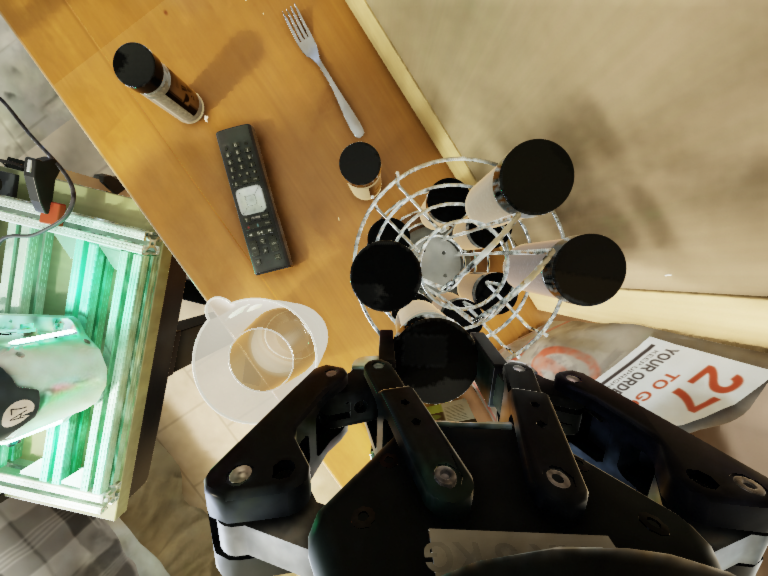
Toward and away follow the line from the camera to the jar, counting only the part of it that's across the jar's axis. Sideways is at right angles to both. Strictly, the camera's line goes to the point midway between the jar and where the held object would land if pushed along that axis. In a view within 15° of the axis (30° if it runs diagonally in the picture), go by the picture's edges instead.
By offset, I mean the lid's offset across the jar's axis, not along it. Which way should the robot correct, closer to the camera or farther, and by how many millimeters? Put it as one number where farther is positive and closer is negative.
+6 mm
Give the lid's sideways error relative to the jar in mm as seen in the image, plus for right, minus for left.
-2 mm
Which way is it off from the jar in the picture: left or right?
Left
